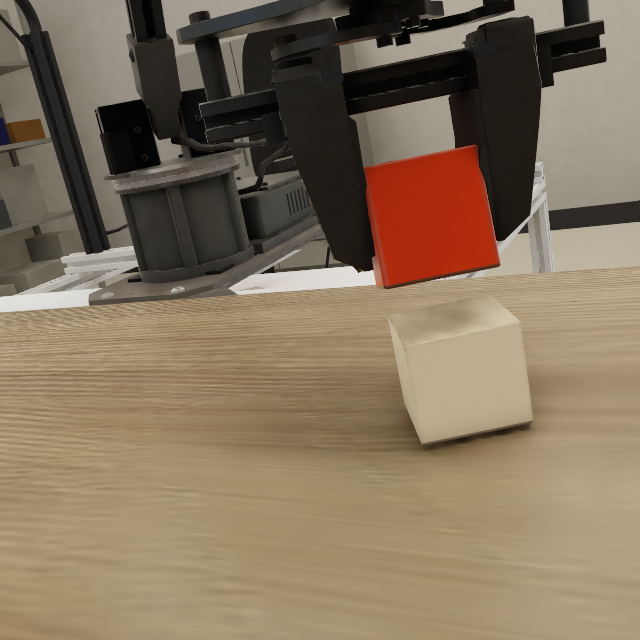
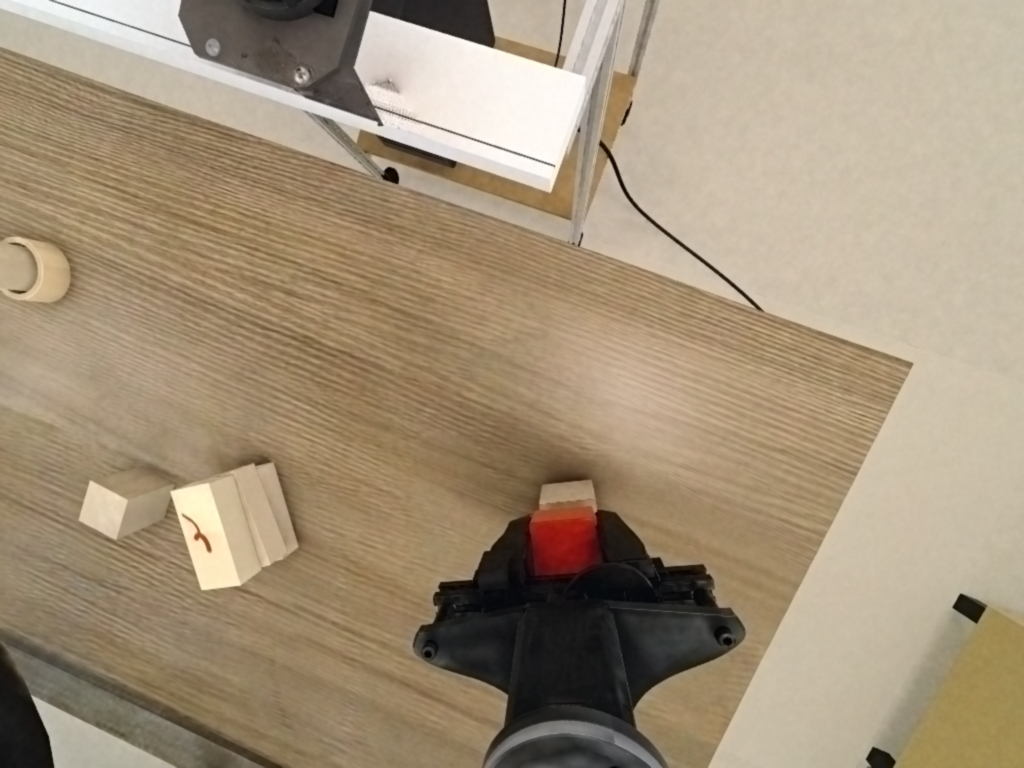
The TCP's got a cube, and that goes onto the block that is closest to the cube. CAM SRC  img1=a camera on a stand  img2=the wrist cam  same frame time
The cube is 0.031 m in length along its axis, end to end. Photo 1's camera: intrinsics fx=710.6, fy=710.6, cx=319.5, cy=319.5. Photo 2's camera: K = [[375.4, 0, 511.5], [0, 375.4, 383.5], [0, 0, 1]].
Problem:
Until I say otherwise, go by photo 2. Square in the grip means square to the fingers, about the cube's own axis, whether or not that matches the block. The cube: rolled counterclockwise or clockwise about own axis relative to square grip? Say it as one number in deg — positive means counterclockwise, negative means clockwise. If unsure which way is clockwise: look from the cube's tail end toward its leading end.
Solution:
0
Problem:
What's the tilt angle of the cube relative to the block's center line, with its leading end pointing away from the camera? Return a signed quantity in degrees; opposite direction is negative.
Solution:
14
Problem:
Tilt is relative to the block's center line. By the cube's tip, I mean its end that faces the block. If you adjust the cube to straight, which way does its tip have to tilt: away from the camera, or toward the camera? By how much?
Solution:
Toward the camera, 14 degrees
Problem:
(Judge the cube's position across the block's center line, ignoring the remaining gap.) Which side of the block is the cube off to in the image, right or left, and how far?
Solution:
Left, 2.2 mm
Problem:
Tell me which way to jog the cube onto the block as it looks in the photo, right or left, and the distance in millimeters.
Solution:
Right, 2.2 millimeters
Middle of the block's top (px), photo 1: [449, 317]
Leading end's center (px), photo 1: [434, 278]
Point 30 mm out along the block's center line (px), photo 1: [432, 208]
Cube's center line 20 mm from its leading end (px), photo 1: [420, 204]
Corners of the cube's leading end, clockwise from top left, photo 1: [376, 289], [478, 269], [502, 266], [384, 290]
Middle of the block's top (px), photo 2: [570, 526]
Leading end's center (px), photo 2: [566, 537]
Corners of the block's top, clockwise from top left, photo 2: [538, 503], [595, 498], [603, 549], [546, 554]
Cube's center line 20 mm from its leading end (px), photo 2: [566, 547]
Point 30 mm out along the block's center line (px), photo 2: [572, 557]
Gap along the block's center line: 11.3 mm
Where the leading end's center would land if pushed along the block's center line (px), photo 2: [566, 526]
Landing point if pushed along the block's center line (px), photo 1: [441, 318]
